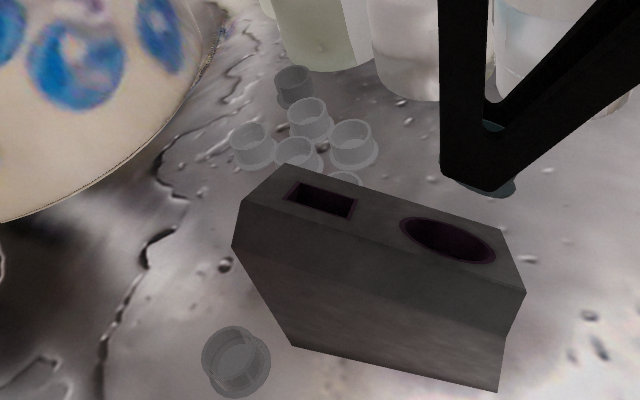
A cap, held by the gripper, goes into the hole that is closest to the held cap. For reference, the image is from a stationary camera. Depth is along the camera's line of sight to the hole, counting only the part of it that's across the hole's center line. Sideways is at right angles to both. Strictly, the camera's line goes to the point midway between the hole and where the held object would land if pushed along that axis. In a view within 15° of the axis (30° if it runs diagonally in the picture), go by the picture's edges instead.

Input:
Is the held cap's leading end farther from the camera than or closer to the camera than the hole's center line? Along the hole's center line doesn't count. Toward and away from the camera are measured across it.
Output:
Farther

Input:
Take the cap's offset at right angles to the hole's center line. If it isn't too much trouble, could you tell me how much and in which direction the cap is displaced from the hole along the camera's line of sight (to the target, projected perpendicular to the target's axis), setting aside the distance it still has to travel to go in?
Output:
9.2 mm away from the camera

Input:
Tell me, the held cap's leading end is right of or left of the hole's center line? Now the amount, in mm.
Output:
0.9 mm right

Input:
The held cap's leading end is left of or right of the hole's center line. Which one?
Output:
Right

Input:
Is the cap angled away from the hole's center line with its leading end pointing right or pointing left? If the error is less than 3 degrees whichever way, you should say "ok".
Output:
Left

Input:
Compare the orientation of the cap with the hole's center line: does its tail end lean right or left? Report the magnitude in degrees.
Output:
8 degrees right

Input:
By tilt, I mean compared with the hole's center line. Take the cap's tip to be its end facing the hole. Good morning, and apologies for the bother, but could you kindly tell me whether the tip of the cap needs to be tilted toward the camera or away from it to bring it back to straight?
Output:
Toward

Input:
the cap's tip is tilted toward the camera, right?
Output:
no

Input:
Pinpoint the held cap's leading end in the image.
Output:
[474, 175]

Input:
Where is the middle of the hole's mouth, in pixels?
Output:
[446, 238]

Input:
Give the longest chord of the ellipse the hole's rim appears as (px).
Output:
91

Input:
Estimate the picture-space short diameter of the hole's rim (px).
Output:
29

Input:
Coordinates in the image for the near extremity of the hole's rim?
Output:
[441, 253]

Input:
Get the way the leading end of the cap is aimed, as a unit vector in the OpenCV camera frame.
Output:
[-0.32, 0.80, 0.51]

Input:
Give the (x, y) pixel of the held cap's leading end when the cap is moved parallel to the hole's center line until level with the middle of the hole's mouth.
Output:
[453, 230]

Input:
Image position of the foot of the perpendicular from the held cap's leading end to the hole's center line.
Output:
[468, 180]
